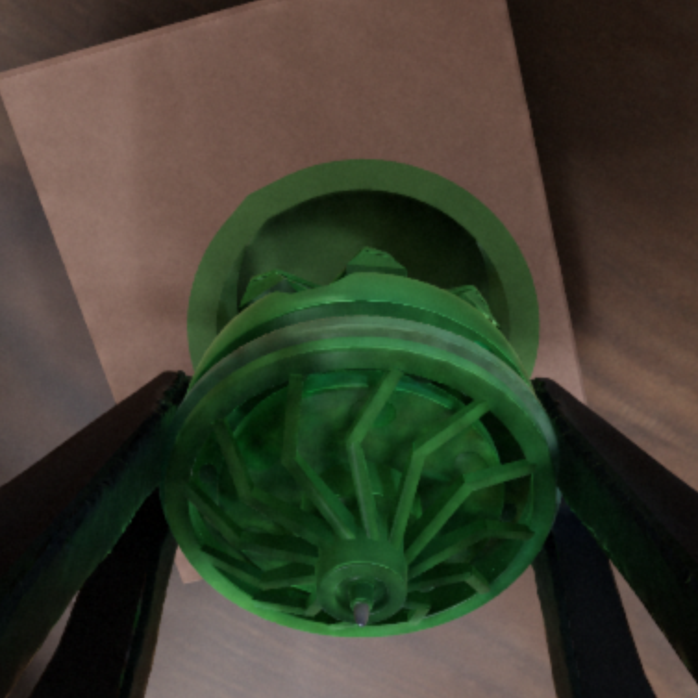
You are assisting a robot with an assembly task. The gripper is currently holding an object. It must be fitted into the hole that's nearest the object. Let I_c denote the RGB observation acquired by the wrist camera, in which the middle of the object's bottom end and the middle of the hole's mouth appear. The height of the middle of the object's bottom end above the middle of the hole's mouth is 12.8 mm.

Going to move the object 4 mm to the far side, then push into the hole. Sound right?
Not yet. That move goes the wrong way. Swing the object's tail end 12° to the near side, pivoting on its leading end. Shift the object 4 mm to the near side. Then slide it straight in.
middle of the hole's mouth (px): (362, 334)
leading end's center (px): (359, 387)
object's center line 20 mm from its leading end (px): (360, 485)
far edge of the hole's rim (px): (360, 467)
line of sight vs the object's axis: 38°
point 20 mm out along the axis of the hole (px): (361, 385)
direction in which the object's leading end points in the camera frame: [0.00, -0.41, 0.91]
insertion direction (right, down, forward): [0.01, -0.21, 0.98]
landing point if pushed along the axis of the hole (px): (360, 355)
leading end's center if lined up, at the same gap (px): (361, 364)
